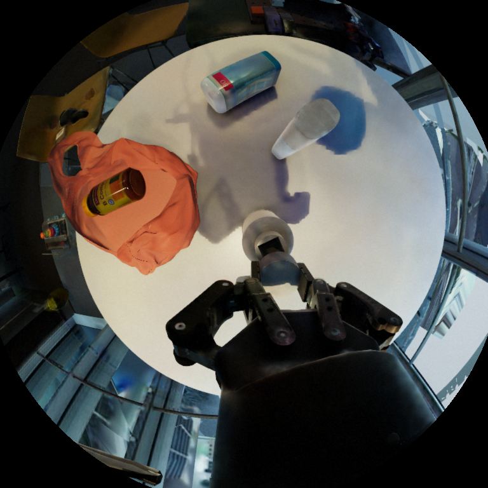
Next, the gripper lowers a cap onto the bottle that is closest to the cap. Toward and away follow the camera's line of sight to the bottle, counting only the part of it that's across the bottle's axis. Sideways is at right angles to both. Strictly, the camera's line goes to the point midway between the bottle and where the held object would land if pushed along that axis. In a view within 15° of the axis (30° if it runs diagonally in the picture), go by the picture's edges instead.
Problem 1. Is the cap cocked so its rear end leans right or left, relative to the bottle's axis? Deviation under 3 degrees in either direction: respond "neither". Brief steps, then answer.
Leading end at (277, 269)
10 mm back along its center line: (278, 275)
If it were straight, that would be at (279, 274)
The difference has a component of 0.9 px left
At about 1.1 px/mm, that's 0.9 / 1.1 = 0.8 mm
Its rear end leans asin(0.8 / 10) = 5° that way, so its leading end points right
Final answer: Left
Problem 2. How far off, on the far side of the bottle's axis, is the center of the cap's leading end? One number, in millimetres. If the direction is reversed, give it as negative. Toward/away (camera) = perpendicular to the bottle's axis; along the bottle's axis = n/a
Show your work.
Leading end at (277, 269), bottle at (272, 250)
Gap along the axis ≈ 4.0 mm
Pushed straight on, it lands at (276, 267)
Its miss has a component of 17.1 px to the far side
Scale that way ≈ 0.94 px/mm
Offset = 17.1 / 0.94 = 18.2 mm
Final answer: +18.2
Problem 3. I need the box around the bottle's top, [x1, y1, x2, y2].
[255, 234, 288, 265]
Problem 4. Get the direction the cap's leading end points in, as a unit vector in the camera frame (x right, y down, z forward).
[0.04, -0.38, 0.92]
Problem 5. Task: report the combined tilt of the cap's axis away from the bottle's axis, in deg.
6 degrees
